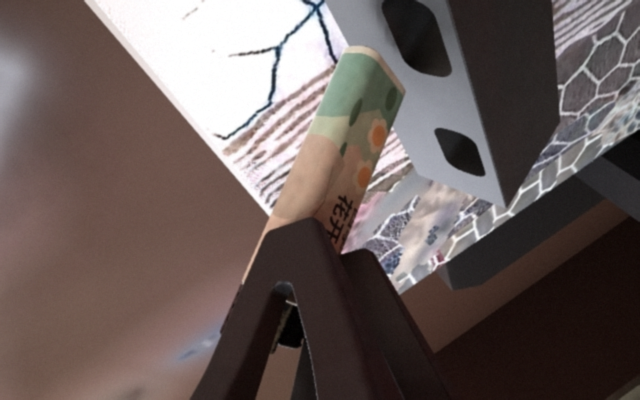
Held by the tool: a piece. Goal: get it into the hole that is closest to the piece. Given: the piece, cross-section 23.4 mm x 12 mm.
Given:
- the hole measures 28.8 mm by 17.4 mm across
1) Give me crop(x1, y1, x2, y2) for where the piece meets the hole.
crop(150, 0, 520, 370)
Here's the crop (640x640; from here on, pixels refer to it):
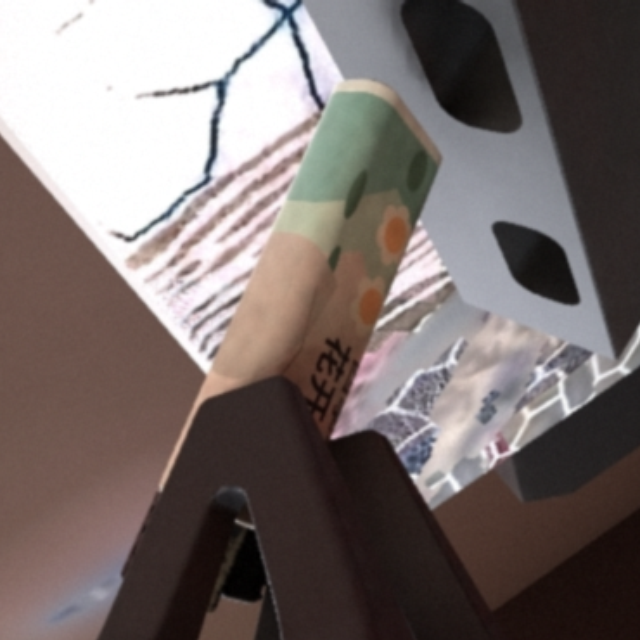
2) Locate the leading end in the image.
(391, 122)
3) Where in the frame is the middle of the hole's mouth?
(462, 69)
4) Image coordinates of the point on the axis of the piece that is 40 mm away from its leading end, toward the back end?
(297, 345)
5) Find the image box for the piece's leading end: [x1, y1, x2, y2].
[335, 75, 443, 162]
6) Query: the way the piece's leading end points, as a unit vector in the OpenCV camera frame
[0.38, -0.91, 0.18]
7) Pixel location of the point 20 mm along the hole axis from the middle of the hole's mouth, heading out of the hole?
(395, 163)
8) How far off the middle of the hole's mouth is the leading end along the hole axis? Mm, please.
13.6 mm
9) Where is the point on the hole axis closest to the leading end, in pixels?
(417, 132)
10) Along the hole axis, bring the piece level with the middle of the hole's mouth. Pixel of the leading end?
(436, 59)
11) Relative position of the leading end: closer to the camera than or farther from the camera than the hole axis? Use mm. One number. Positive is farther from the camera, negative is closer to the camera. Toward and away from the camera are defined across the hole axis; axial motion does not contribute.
2.3
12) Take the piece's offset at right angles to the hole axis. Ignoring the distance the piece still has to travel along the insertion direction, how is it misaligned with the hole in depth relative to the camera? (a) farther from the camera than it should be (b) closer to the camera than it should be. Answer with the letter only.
a
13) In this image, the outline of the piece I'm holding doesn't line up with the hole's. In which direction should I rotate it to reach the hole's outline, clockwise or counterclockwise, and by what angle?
Clockwise, 4°.
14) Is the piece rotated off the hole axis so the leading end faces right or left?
left
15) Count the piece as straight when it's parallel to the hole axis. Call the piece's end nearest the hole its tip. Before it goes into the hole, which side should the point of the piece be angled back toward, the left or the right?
It should be angled back toward the right.
